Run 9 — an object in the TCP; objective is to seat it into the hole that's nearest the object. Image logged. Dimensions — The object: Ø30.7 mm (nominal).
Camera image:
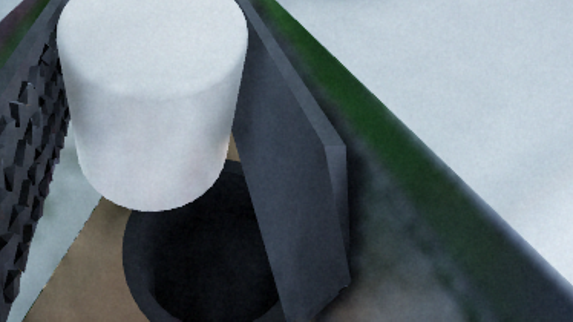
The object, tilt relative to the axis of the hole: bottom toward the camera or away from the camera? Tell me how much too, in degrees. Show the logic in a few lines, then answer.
If it were straight, the object would be seen about 36° from end-on
It's seen about 33° from end-on
Its top leans 36 - 33 = 3° toward the camera, so its bottom points away from the camera
Answer: away, 3°
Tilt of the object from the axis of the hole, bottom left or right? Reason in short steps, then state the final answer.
Bottom at (152,142)
30 mm back along its center line: (152,38)
If it were straight, that would be at (118,36)
The difference has a component of 32.3 px right
At about 6.16 px/mm, that's 32.3 / 6.16 = 5.2 mm
Its top leans asin(5.2 / 30) = 10° that way, so its bottom points left
Answer: left
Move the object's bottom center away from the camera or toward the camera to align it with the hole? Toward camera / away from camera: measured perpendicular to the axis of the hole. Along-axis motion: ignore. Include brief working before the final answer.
Bottom at (152,142), hole at (213,240)
Gap along the axis ≈ 15.9 mm
Pushed straight in, it lands at (164,182)
Its miss has a component of 68.7 px away from the camera
Scale that way ≈ 4.31 px/mm
Offset = 68.7 / 4.31 = 15.9 mm
Answer: toward
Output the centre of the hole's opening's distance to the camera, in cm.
10.1 cm
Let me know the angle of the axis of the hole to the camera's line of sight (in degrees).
24°
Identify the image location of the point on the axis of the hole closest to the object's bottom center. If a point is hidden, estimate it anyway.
(205,202)
